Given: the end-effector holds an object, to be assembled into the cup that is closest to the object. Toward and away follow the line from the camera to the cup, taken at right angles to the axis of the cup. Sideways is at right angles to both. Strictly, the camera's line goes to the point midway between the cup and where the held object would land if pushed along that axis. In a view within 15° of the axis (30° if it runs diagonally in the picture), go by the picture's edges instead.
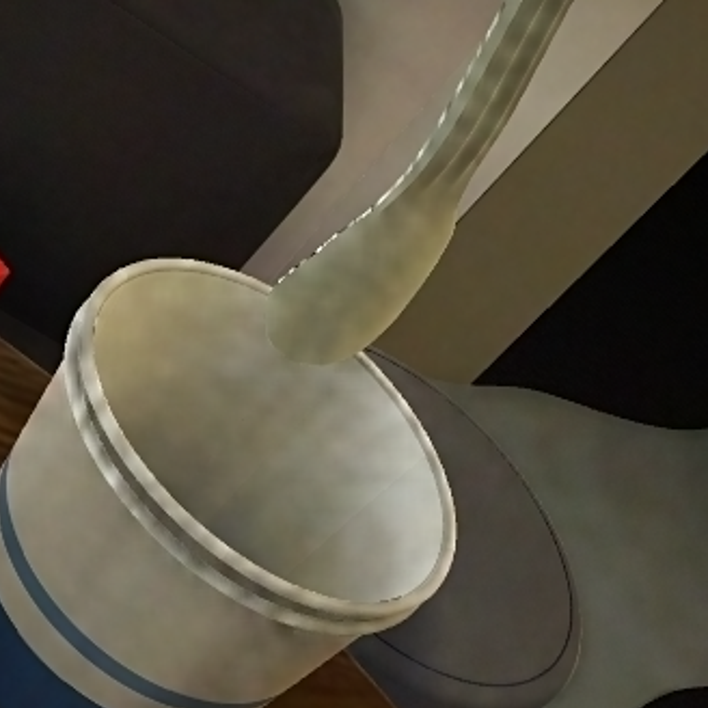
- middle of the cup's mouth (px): [278, 423]
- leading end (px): [327, 361]
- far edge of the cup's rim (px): [348, 347]
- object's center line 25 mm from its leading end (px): [373, 284]
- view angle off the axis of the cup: 58 deg
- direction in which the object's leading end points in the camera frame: [-0.29, 0.53, 0.80]
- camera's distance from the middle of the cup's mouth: 32.2 cm
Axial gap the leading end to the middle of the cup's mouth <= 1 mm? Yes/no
no
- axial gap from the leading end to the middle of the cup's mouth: 19.5 mm
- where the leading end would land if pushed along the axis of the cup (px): [267, 426]
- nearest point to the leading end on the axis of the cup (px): [338, 359]
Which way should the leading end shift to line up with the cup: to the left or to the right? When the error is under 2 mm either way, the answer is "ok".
ok
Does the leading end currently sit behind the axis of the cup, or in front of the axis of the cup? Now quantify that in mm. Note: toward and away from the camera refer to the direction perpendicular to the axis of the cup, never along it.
3.7 mm in front
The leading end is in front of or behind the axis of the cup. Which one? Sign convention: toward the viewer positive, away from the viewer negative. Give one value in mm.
3.7
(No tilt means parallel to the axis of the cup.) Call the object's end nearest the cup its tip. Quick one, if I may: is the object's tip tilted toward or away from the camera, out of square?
Away
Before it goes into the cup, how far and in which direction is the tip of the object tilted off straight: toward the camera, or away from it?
22° away from the camera
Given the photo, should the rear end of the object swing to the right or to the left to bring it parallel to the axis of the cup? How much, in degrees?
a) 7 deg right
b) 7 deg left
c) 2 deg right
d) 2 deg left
a
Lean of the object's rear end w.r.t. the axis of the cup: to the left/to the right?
left
